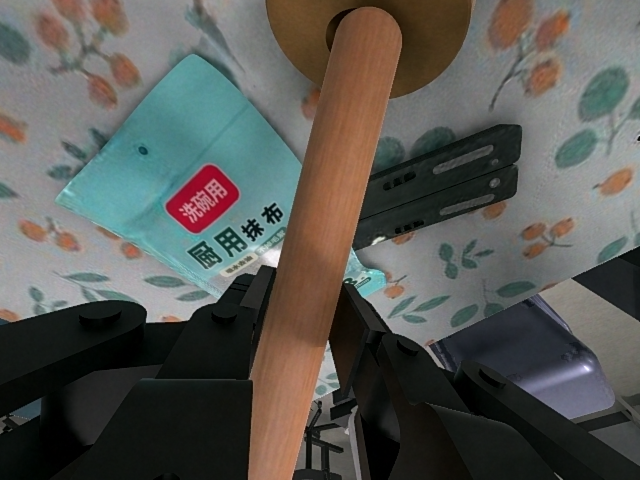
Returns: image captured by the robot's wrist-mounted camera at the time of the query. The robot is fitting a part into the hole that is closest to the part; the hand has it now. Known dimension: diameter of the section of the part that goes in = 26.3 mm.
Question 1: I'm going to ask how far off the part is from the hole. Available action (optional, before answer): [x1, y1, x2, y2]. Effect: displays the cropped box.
[170, 0, 480, 310]
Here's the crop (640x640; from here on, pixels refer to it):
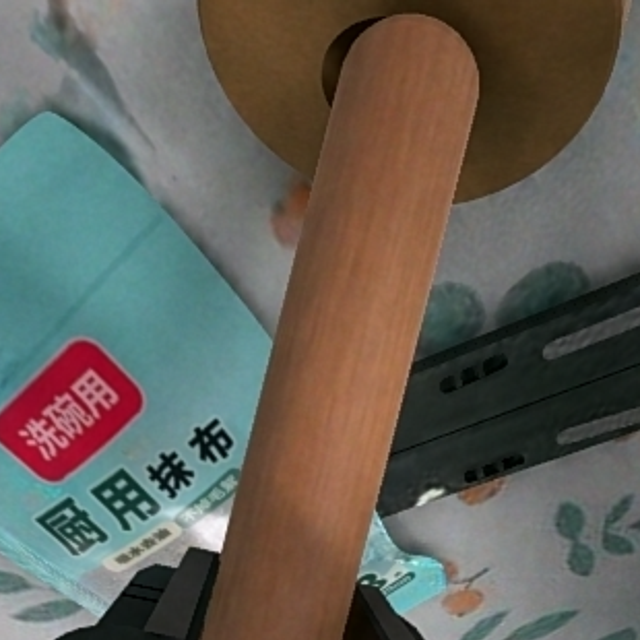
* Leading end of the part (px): (410, 79)
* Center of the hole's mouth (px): (391, 91)
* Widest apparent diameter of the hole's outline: 146 px
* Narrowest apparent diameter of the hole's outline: 126 px
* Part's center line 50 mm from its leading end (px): (345, 340)
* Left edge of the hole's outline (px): (320, 74)
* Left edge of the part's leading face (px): (346, 63)
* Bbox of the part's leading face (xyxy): [346, 5, 479, 134]
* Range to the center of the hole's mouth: 12.1 cm
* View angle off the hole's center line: 52°
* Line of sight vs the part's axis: 47°
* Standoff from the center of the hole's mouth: 0.0023 m
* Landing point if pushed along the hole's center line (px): (414, 66)
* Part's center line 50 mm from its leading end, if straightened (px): (348, 345)

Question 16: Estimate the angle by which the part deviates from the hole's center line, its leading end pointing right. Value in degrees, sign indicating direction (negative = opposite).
+1

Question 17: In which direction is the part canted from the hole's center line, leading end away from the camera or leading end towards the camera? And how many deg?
Away, 3°

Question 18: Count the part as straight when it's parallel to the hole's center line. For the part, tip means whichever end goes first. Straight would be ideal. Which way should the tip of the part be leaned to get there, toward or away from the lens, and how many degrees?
Toward the lens, 3°

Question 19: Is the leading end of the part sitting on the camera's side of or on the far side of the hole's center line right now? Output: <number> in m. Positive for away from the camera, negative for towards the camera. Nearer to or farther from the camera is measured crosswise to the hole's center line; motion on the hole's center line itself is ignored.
-0.0064

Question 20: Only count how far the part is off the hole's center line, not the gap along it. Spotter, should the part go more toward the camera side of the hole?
No
